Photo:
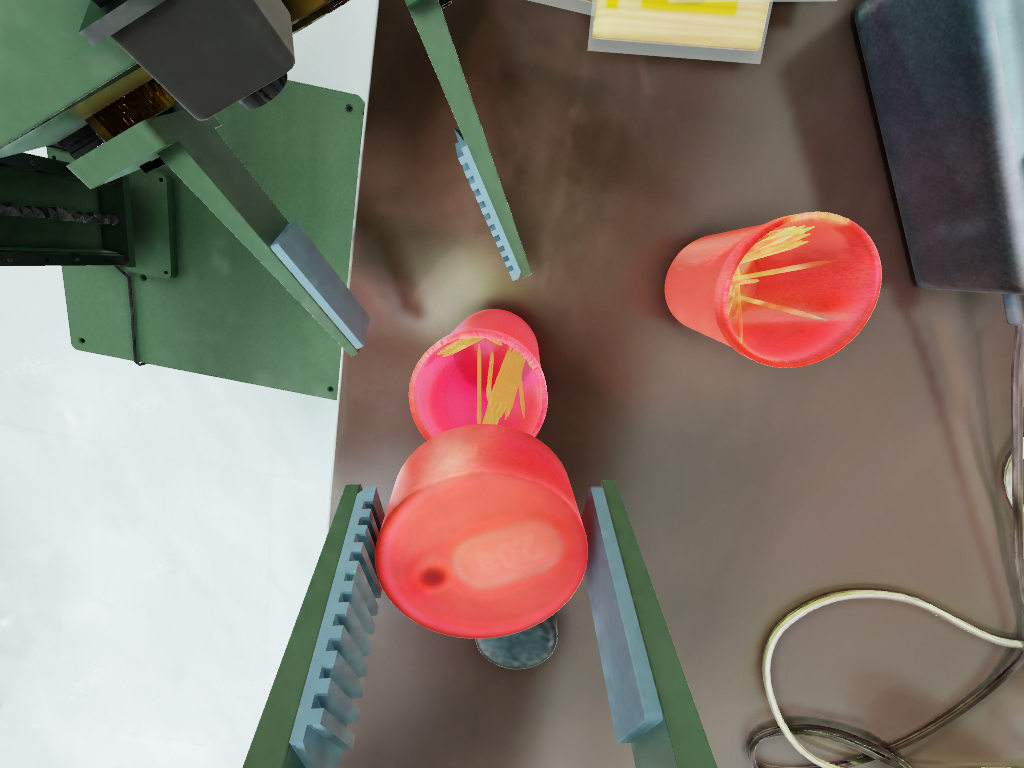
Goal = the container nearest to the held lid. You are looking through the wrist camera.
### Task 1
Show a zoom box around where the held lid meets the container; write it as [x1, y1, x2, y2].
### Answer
[320, 340, 670, 690]
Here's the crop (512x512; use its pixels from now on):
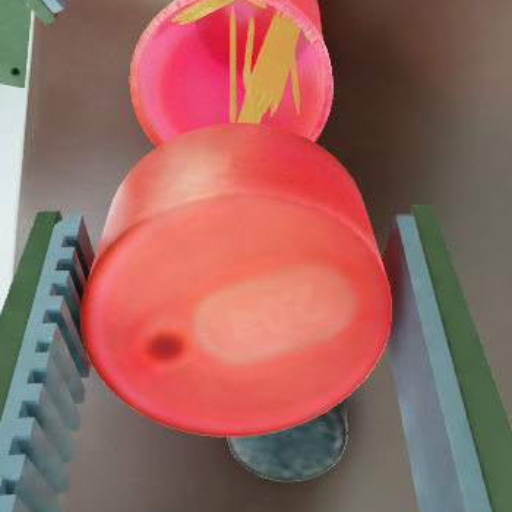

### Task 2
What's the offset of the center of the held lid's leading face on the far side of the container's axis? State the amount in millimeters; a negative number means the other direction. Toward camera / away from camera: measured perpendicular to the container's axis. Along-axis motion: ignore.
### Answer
20

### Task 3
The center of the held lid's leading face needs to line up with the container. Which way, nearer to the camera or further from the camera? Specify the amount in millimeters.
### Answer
20 mm nearer

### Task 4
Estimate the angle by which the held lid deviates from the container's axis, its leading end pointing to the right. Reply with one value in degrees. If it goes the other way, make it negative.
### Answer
-6

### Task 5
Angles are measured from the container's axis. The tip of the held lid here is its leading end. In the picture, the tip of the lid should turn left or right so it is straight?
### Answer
right
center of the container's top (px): (230, 89)
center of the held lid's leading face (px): (239, 240)
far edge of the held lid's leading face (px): (212, 339)
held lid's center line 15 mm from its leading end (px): (239, 294)
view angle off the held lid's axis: 37°
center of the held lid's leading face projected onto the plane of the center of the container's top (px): (251, 172)
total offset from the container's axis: 22 mm
